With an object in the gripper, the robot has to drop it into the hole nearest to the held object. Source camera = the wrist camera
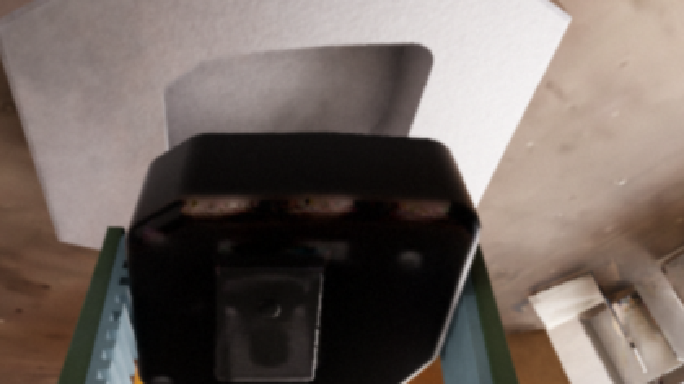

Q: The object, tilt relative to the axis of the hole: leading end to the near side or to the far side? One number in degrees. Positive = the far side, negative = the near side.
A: 15
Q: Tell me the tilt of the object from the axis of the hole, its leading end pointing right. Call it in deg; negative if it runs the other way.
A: 7
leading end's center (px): (292, 238)
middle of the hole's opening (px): (292, 140)
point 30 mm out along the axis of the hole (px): (310, 220)
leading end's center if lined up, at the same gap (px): (314, 235)
